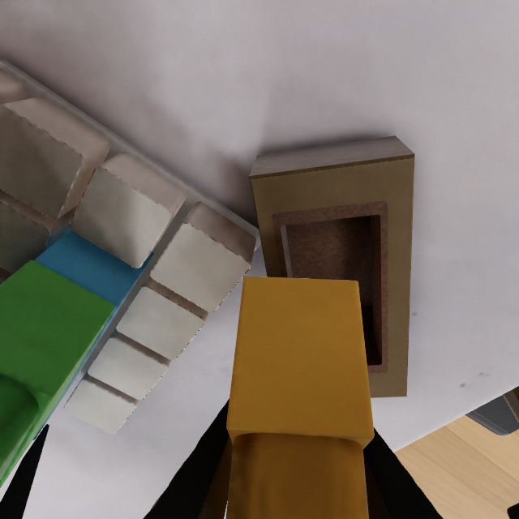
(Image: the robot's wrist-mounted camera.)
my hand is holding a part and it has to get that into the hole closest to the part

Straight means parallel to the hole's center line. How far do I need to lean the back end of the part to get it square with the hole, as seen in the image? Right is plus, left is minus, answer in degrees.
2°
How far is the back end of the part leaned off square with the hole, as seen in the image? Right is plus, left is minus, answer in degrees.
-2°
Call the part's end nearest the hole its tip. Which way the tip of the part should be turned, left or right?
It should be turned to the left.
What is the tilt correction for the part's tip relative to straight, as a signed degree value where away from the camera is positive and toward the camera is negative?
+23°
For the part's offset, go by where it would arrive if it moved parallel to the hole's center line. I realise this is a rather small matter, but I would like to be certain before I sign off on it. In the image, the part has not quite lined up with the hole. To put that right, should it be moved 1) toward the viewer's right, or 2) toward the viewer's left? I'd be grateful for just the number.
1
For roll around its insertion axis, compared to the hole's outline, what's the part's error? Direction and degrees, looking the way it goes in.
Clockwise 10°
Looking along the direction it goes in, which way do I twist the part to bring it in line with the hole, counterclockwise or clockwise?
Twist it 10° counterclockwise.
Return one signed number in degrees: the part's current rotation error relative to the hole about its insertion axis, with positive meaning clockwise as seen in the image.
10
